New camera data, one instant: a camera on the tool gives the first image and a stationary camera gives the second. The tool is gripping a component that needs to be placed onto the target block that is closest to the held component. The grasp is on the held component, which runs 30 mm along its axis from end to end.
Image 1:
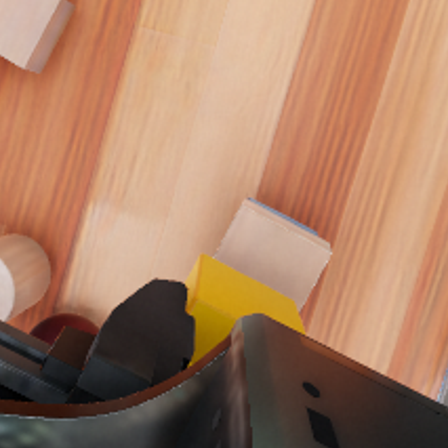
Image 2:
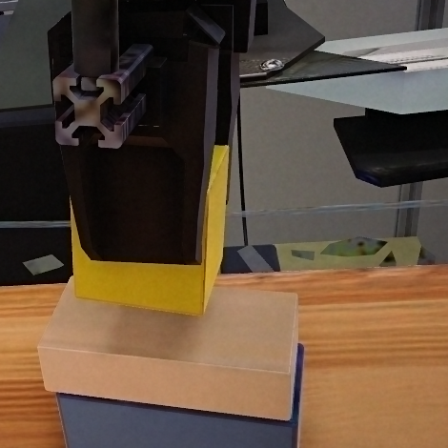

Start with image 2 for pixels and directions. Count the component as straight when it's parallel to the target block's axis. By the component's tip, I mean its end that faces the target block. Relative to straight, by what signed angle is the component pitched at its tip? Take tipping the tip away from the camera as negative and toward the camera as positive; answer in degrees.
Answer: +8.0°
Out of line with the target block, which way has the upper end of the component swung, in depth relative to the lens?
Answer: Away from the lens
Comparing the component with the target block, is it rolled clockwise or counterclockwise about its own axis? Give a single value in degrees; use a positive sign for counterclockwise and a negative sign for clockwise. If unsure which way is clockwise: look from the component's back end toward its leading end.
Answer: -0.7
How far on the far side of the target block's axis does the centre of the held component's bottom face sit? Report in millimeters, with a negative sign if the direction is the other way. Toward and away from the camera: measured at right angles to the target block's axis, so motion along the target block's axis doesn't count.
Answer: -3
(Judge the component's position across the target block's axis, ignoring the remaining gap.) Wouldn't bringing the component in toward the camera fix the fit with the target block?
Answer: No
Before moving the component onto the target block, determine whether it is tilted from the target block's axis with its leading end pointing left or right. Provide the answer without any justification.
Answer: Left
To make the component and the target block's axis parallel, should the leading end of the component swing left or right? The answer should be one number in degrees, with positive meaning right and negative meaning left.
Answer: 5.7
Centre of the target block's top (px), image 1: (236,319)
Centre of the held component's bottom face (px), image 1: (222,323)
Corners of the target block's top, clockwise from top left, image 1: (241,203), (333,253), (232,435), (145,382)
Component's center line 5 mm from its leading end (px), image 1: (222,331)
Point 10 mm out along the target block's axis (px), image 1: (233,331)
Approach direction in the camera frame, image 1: [0.17, -0.01, 0.99]
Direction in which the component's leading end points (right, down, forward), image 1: [0.06, -0.14, 0.99]
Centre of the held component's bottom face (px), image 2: (151,278)
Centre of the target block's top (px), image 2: (168,318)
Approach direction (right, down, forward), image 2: [0.13, 0.83, 0.54]
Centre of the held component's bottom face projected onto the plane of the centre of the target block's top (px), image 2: (156,328)
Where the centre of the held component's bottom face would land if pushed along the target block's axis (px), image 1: (228,306)
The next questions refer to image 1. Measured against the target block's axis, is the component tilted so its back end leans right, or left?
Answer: Right
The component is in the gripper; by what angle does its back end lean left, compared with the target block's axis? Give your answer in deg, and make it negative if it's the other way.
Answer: -8.3
